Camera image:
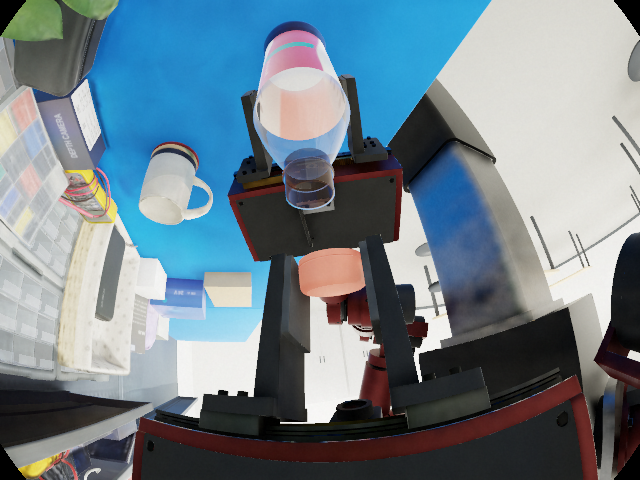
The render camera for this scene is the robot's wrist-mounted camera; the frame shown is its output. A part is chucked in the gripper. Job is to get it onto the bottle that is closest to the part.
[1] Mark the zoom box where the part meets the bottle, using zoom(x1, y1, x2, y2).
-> zoom(210, 140, 400, 330)
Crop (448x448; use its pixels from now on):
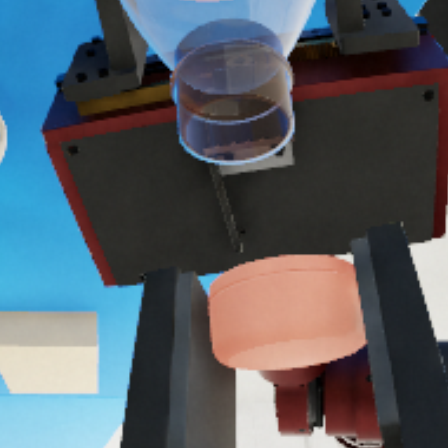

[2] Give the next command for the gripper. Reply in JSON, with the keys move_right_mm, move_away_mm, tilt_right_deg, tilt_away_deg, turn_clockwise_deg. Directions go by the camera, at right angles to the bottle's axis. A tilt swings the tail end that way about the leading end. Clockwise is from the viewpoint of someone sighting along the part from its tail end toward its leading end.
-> {"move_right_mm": -5.4, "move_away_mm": -4.3, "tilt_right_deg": 1, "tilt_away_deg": -4, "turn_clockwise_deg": 0}
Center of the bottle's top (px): (237, 131)
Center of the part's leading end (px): (283, 281)
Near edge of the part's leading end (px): (281, 253)
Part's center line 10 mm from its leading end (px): (290, 330)
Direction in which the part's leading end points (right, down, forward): [-0.11, -0.91, 0.40]
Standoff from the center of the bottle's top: 34.5 mm
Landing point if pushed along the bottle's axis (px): (262, 139)
